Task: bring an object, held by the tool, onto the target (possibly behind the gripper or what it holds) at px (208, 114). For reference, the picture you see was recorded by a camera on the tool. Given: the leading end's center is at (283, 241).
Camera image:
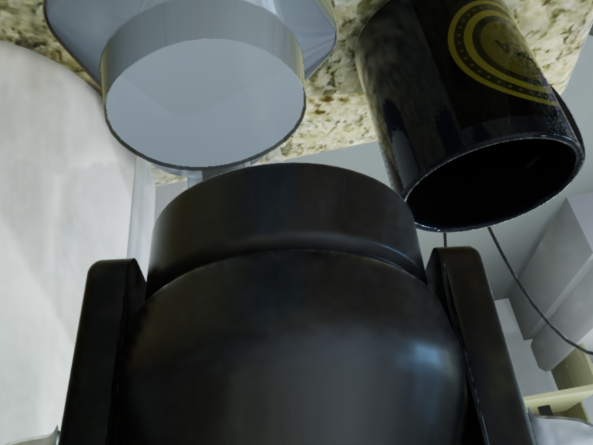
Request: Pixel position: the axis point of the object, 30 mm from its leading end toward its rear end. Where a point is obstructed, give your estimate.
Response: (293, 411)
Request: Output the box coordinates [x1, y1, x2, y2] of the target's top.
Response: [103, 40, 306, 170]
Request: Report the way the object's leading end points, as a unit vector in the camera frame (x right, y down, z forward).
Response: [-0.05, -0.80, 0.60]
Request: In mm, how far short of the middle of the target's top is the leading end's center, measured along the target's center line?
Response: 31 mm
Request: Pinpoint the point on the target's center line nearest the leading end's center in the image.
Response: (221, 249)
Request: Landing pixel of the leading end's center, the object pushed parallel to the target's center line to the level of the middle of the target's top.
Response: (262, 108)
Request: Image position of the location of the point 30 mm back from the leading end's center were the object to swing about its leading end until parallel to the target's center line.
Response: (311, 413)
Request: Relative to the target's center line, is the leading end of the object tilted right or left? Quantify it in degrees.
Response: right, 5°
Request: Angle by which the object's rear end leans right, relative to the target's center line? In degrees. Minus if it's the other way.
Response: -5
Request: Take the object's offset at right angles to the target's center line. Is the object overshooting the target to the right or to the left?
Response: right
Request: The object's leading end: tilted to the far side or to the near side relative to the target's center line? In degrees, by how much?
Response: far side, 5°
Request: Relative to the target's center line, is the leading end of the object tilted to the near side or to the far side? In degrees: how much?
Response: far side, 5°
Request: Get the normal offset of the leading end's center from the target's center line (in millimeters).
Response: 11 mm
